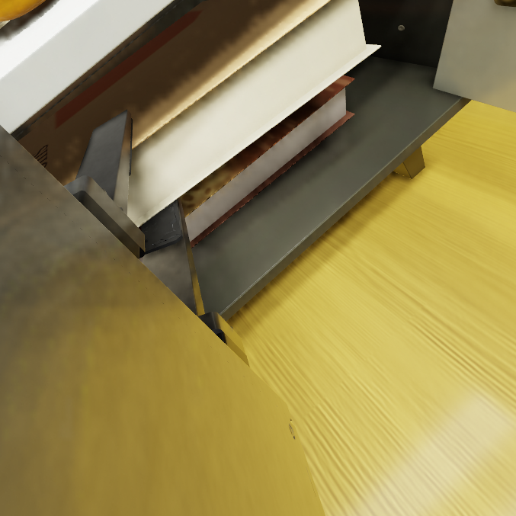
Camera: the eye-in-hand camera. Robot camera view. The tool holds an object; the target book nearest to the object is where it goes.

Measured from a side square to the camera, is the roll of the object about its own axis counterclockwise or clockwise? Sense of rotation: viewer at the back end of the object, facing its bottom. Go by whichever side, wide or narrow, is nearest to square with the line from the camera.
counterclockwise

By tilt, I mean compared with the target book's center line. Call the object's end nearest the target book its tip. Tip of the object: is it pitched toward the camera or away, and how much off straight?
Toward, 11°

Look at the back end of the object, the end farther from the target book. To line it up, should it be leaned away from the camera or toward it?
Toward it

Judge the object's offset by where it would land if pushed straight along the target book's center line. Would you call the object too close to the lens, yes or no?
Yes

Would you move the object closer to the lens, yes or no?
No

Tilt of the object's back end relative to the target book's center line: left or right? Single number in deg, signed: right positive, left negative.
-1

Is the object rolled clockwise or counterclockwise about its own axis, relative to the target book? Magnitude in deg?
3° clockwise

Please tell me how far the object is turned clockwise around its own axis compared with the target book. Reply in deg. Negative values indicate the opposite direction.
3
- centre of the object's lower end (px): (152, 133)
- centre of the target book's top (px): (166, 139)
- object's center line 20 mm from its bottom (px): (138, 113)
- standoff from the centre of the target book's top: 42.6 mm
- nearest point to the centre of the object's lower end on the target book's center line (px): (146, 108)
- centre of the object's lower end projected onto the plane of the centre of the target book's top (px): (173, 165)
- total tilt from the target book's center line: 11°
